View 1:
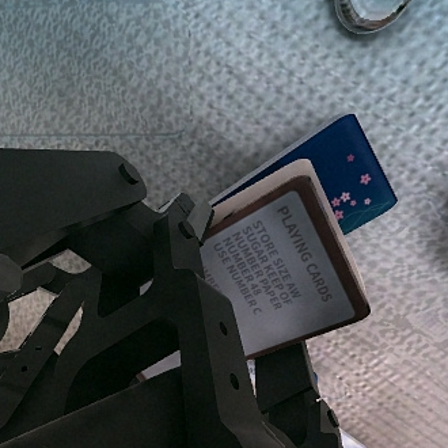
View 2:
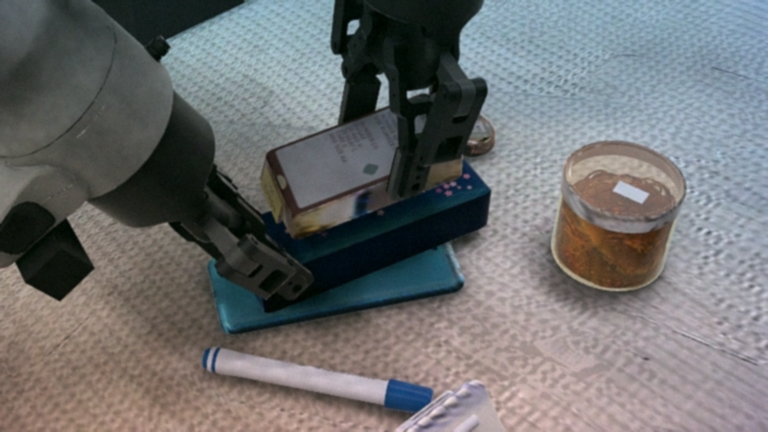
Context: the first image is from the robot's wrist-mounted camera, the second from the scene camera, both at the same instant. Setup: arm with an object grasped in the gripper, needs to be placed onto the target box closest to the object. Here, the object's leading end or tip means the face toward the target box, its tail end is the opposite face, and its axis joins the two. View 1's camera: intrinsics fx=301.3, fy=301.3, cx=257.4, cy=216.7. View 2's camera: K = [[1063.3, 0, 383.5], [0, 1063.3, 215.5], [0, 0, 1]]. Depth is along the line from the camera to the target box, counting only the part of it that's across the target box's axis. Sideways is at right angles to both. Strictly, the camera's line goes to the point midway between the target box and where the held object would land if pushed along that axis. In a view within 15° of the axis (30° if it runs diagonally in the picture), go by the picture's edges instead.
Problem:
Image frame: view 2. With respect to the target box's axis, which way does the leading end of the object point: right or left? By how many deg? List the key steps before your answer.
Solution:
Leading end at (363, 176)
20 mm back along its center line: (362, 154)
If it were straight, that would be at (364, 152)
The difference has a component of 1.5 px left
At about 1.61 px/mm, that's 1.5 / 1.61 = 0.9 mm
Its tail end leans asin(0.9 / 20) = 3° that way, so its leading end points right
=> right, 3 deg
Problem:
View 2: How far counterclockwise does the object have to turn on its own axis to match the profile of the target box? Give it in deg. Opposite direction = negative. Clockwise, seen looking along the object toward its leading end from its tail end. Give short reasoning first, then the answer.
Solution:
Across its leading end, its midline runs from (275, 209) to (447, 146)
Matched to the target box, that would run from (278, 212) to (444, 143)
So it's rolled about 3° clockwise
=> 3
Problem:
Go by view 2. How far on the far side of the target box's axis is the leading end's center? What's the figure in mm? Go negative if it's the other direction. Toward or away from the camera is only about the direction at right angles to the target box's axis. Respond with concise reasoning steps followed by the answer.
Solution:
View 2: leading end at (363, 176), target box at (365, 206)
View 1: leading end at (223, 274), target box at (236, 246)
Let g be the gap along the axis, d the offset away from view 2's camera, and s the offset to the right in view 2
s ≈ -1.2 mm
In view 2 it looks 18.9 mm out along the axis: 0.75 g + 0.67 d = 18.9
In view 1 it looks 14.4 mm out along the axis: 0.45 g - 0.78 d - 0.43 s = 14.4
Solving: g = 27.1 mm, d = -2.2 mm
=> -2.2
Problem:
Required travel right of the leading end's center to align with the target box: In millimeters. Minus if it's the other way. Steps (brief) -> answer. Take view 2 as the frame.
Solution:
Leading end at (363, 176), target box at (365, 206)
Gap along the axis ≈ 27.1 mm
Pushed straight on, it lands at (363, 208)
Its miss has a component of 1.8 px left
Scale that way ≈ 1.53 px/mm
Offset = 1.8 / 1.53 = 1.2 mm
=> 1.2
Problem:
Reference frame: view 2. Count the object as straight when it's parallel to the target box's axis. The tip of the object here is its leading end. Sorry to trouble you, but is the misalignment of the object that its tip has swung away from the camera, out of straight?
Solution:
Yes
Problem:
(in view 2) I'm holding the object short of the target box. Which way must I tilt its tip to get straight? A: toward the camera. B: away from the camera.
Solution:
A
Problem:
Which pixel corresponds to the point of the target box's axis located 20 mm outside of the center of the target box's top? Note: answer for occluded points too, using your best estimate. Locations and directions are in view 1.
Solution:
(228, 263)
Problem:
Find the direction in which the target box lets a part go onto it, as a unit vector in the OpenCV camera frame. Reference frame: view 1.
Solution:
[0.12, -0.32, 0.94]
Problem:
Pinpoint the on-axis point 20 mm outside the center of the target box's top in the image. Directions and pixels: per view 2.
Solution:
(365, 183)
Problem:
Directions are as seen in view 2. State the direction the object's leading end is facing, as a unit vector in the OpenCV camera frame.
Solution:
[0.02, 0.68, 0.74]
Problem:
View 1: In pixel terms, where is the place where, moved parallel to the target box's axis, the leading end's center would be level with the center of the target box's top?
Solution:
(234, 250)
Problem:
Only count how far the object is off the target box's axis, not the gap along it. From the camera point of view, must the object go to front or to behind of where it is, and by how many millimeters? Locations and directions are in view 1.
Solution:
To front, 2.4 mm
